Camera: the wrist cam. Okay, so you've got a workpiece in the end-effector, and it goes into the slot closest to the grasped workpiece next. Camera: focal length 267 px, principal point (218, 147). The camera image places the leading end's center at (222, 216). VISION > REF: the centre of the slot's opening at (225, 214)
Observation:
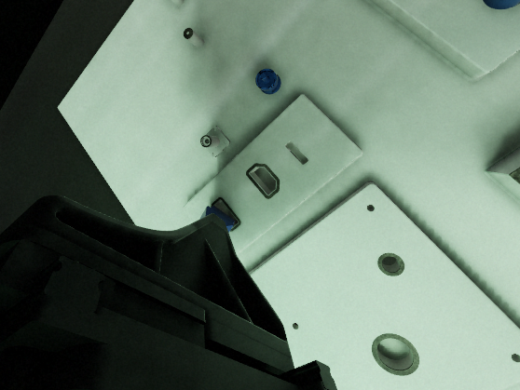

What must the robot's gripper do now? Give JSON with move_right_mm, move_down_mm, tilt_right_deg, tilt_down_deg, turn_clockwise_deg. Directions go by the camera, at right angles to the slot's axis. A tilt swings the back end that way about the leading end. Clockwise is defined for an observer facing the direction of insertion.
{"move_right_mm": 2.1, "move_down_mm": -1.6, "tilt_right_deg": -2, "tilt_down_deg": -2, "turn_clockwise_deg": 17}
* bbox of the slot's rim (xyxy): [213, 200, 237, 228]
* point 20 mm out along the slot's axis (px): (213, 221)
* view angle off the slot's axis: 25 deg
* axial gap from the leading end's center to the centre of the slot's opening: 1.3 mm
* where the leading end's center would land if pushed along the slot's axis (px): (222, 216)
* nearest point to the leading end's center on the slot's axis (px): (224, 214)
